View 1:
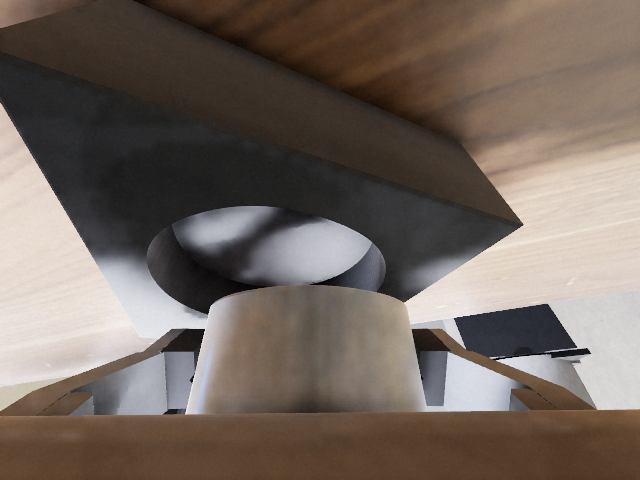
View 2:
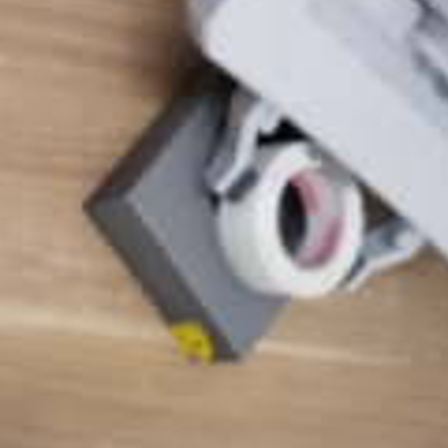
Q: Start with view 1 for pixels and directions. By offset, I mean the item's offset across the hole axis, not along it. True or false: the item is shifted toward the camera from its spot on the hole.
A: False
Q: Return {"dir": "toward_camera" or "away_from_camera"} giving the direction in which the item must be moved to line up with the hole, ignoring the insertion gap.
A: {"dir": "toward_camera"}
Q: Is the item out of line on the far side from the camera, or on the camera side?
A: On the far side from the camera, 15.0 mm.
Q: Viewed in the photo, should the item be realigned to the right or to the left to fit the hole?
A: Left
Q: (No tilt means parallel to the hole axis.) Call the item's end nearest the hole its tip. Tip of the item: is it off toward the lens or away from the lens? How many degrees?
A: Toward the lens, 7°
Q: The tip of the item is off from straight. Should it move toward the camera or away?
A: away
